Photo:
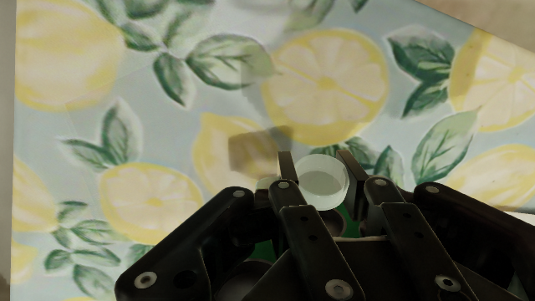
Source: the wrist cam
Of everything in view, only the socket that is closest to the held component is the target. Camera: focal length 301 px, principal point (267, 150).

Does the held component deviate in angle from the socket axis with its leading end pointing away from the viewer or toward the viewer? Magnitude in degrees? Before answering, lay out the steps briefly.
Leading end at (318, 188)
10 mm back along its center line: (320, 175)
If it were straight, that would be at (319, 171)
The difference has a component of 3.2 px toward the viewer
At about 1.03 px/mm, that's 3.2 / 1.03 = 3.1 mm
Its rear end leans asin(3.1 / 10) = 18° that way, so its leading end points away from the viewer
Answer: Away, 18 degrees

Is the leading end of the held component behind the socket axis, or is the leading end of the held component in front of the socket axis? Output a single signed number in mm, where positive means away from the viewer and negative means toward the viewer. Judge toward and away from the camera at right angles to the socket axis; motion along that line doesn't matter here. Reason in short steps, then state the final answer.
Leading end at (318, 188), socket at (315, 220)
Gap along the axis ≈ 23.3 mm
Pushed straight in, it lands at (315, 224)
Its miss has a component of 3.6 px toward the viewer
Scale that way ≈ 1.18 px/mm
Offset = 3.6 / 1.18 = 3.1 mm
Answer: -3.1

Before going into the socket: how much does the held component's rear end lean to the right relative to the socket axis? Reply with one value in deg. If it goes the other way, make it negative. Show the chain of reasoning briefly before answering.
Leading end at (318, 188)
10 mm back along its center line: (320, 175)
If it were straight, that would be at (319, 171)
The difference has a component of 1.5 px to the right
At about 2.06 px/mm, that's 1.5 / 2.06 = 0.7 mm
Its rear end leans asin(0.7 / 10) = 4° that way, so its leading end points to the left
Answer: 4

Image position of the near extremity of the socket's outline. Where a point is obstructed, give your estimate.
(313, 240)

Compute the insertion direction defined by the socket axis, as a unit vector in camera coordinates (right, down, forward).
[0.02, 0.90, 0.44]

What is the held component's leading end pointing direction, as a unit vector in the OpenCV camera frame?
[0.00, 0.71, 0.70]

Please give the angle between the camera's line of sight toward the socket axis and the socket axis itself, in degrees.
51 degrees
